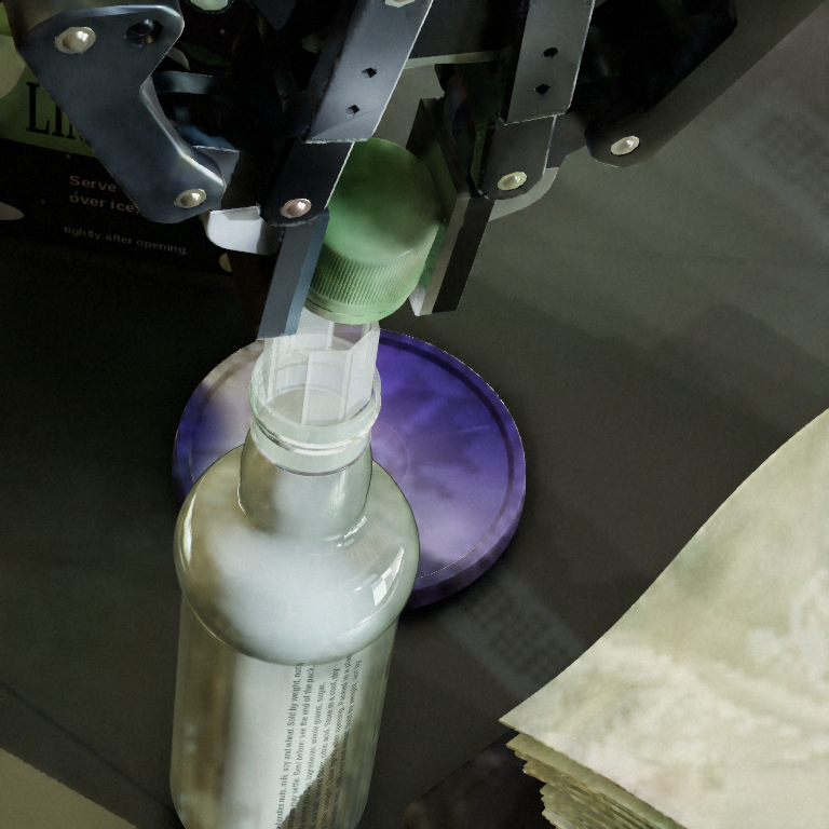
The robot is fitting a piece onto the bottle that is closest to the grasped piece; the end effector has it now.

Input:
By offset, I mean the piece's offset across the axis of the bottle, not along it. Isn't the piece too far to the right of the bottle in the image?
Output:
Yes

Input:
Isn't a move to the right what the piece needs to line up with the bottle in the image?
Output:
No

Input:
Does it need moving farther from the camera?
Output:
No.

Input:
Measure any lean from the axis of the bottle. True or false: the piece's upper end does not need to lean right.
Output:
true

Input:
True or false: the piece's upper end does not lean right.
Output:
false

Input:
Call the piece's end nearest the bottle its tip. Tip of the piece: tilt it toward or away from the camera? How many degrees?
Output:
Toward, 13°

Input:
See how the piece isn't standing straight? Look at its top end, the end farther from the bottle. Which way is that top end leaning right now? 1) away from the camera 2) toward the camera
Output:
2

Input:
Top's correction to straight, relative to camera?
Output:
13° away from the camera.
